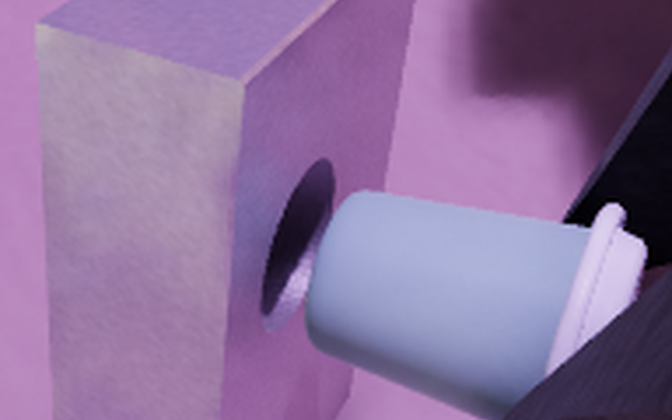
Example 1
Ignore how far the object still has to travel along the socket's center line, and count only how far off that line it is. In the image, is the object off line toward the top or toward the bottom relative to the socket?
Toward the bottom
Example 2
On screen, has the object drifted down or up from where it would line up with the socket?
Down
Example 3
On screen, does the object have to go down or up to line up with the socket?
Up
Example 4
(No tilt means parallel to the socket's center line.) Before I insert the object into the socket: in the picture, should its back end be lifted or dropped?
Dropped
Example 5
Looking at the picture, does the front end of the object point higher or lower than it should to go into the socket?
lower
